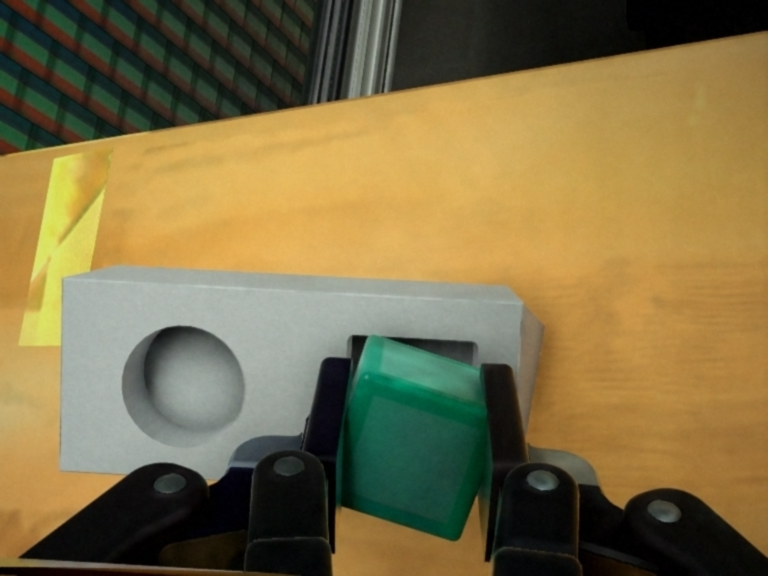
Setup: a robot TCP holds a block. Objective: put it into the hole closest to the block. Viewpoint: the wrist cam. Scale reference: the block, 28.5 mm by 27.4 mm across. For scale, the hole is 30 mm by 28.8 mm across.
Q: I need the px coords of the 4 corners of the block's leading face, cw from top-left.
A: [369, 331], [493, 371], [452, 482], [331, 444]
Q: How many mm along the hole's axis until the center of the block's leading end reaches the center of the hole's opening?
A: Hard to tell from nearly end-on: roughly 4 to 26 mm. A side view would help.
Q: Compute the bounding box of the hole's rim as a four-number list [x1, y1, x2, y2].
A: [341, 334, 478, 465]
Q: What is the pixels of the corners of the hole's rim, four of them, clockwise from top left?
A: [347, 334], [478, 341], [471, 465], [341, 457]
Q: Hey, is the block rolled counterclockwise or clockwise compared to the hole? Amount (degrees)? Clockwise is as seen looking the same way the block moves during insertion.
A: clockwise, 15.5°
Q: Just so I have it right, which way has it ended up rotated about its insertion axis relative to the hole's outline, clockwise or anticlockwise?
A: Clockwise
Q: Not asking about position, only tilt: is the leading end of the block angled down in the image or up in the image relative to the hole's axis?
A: up
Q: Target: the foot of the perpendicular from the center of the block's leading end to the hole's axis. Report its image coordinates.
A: [409, 408]
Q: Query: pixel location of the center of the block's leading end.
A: [411, 408]
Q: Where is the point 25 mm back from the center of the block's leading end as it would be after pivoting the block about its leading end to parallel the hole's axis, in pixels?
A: [410, 438]
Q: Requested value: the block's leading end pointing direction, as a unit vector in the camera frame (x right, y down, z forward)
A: [0.03, -0.21, 0.98]
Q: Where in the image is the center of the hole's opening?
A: [409, 400]
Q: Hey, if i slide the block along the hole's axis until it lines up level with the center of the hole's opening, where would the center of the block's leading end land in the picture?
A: [411, 399]
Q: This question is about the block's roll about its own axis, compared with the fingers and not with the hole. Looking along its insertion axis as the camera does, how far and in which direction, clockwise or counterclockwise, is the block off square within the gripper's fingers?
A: It's 15.3° clockwise off square in the fingers.
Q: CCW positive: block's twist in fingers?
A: -15.3°
